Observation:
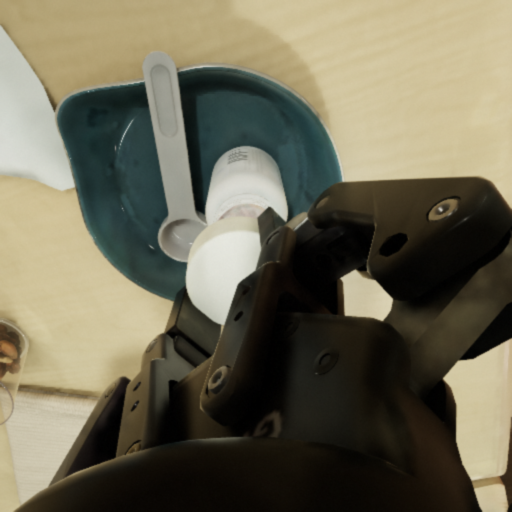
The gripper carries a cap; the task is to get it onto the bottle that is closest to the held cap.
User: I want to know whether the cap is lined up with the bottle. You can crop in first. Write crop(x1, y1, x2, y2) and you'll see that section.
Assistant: crop(160, 110, 400, 350)
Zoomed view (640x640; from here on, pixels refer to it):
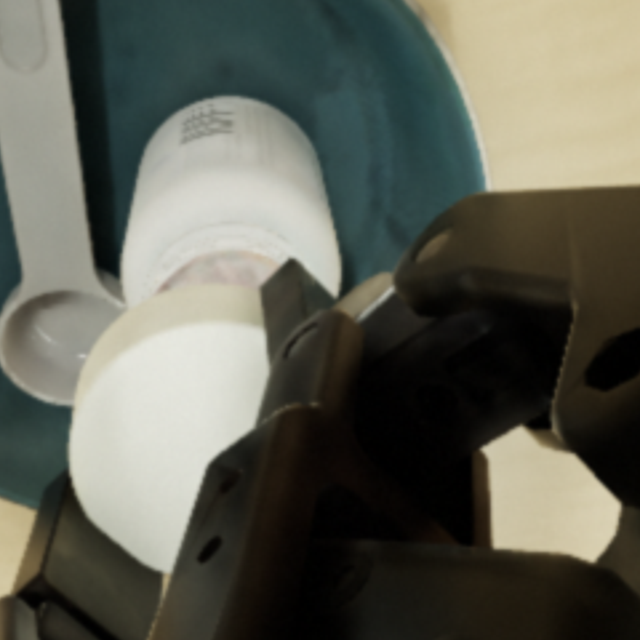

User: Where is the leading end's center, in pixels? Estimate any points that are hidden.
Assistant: (211, 411)

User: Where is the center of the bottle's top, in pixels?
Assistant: (231, 333)

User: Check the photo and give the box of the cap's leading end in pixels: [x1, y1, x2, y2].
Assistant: [75, 282, 344, 526]

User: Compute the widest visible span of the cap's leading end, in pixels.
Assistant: 269

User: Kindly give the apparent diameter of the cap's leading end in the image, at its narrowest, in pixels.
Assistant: 242

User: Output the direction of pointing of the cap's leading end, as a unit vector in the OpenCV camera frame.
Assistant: [-0.08, -0.41, 0.91]

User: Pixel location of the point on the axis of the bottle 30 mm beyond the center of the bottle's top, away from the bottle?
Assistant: (233, 410)

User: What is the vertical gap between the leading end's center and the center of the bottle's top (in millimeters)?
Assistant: 50

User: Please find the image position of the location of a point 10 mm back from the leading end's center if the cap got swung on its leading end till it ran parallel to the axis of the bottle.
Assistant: (210, 445)

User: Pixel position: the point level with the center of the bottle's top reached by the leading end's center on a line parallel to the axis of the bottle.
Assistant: (213, 280)

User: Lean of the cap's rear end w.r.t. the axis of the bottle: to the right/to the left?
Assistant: Right

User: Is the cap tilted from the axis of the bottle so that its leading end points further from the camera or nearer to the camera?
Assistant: Further

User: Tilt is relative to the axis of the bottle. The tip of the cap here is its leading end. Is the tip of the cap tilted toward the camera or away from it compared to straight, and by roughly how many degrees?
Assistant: Away from the camera, 7.0°

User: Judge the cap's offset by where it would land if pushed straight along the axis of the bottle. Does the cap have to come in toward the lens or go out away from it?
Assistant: out

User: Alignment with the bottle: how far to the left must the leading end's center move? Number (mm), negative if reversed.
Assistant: -4

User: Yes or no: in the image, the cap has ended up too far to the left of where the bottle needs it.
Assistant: Yes
